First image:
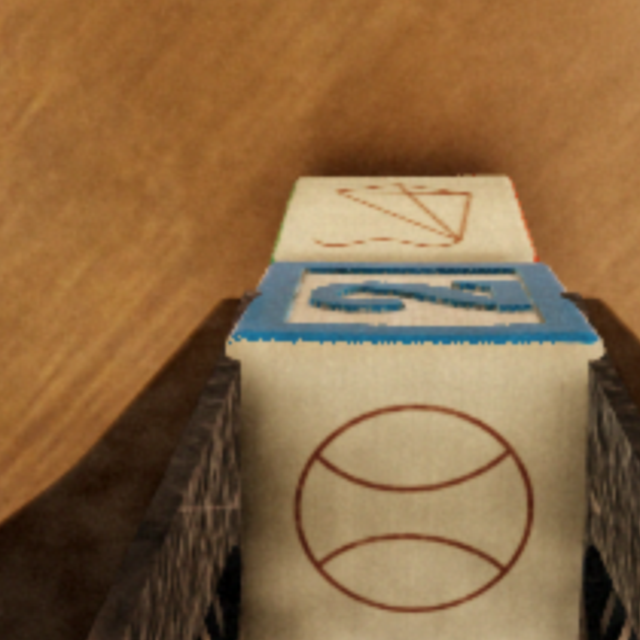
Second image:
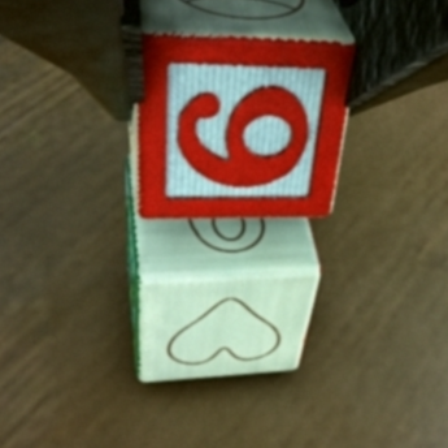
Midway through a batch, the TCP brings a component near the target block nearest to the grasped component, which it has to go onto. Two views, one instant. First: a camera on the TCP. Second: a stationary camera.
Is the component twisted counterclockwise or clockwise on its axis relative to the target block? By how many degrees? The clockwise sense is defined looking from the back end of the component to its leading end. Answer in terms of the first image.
1 degree clockwise
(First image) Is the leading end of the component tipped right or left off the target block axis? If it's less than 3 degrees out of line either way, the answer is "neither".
neither
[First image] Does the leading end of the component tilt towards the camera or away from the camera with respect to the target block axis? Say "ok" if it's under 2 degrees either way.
Away
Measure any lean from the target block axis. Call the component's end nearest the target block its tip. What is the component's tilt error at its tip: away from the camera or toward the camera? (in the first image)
The tip is off by 10° away from the camera.
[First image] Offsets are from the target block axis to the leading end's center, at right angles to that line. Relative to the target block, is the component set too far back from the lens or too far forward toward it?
Too far forward toward the lens, 1.7 mm.
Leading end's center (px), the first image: (408,394)
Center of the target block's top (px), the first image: (404,376)
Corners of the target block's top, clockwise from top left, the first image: (267,256), (539,254), (529,479), (281,481)
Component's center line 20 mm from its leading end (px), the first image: (411,465)
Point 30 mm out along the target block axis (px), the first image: (406,531)
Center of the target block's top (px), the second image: (221,207)
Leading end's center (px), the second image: (225,168)
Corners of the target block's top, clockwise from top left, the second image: (125,148), (292,147), (324,270), (136,279)
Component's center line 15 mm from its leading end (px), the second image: (231,86)
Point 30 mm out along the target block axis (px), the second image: (236,62)
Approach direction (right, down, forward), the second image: [-0.20, 0.64, 0.75]
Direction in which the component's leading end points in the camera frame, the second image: [-0.16, 0.77, 0.62]
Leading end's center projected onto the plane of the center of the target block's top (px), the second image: (222,200)
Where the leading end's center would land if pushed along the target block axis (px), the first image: (407,363)
